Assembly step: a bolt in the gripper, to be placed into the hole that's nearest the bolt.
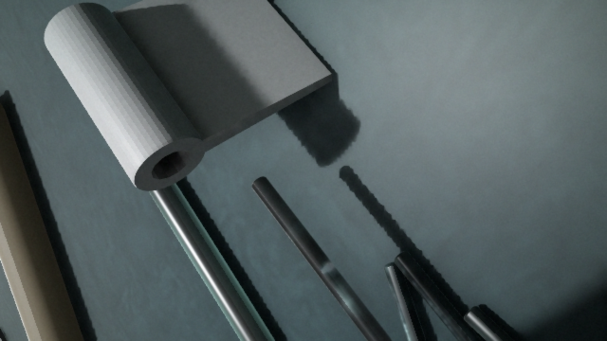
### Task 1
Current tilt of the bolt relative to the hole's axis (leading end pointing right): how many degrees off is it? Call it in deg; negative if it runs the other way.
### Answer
-1

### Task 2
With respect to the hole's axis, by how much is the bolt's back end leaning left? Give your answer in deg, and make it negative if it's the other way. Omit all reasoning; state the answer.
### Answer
-1

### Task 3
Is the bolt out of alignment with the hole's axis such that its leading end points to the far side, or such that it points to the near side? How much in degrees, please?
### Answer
0 deg

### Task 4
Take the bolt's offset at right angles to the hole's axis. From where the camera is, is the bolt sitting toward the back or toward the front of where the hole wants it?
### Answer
back

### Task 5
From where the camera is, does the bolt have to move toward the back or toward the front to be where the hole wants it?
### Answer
front
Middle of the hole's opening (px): (171, 165)
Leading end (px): (257, 181)
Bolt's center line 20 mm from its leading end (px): (306, 244)
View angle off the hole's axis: 62 deg
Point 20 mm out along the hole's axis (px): (218, 234)

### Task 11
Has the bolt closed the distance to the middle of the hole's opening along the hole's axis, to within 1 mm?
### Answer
No
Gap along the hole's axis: 11 mm
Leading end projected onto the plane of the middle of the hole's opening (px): (234, 149)
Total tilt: 1 deg
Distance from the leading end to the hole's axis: 19 mm
